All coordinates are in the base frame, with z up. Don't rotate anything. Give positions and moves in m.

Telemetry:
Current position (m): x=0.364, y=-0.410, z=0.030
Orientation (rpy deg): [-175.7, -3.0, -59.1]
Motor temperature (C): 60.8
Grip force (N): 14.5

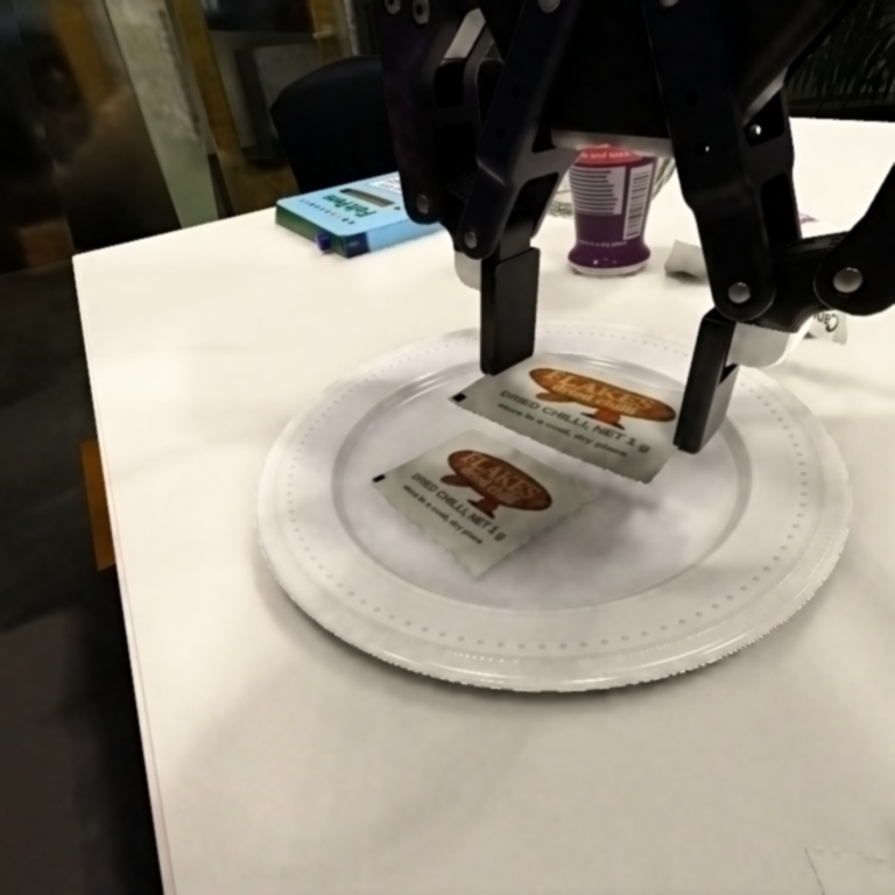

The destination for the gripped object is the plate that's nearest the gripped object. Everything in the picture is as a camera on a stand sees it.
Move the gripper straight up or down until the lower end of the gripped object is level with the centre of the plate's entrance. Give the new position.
x=0.364, y=-0.410, z=0.008
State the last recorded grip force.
14.5 N
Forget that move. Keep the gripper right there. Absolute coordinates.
x=0.364, y=-0.410, z=0.030
